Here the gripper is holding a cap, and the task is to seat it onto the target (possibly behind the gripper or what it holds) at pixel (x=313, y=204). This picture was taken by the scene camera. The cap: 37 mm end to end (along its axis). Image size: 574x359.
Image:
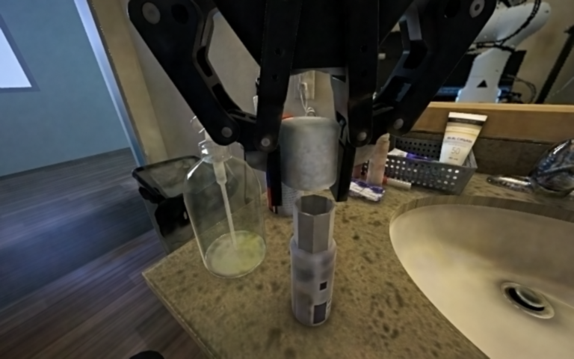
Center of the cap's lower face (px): [307, 179]
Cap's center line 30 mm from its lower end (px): [309, 132]
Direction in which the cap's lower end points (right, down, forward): [0.02, 0.89, 0.45]
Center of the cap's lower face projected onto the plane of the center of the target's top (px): [307, 208]
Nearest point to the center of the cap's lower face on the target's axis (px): [314, 175]
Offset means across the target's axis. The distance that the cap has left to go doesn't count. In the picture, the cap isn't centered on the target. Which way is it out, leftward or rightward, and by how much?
Leftward, 5 mm
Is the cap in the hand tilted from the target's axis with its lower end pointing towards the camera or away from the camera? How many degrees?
Away, 1 degree
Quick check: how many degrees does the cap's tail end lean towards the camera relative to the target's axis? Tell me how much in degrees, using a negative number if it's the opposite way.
1
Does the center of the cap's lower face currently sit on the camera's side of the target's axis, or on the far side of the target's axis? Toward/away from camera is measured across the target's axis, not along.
Camera's side
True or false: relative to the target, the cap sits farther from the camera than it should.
False
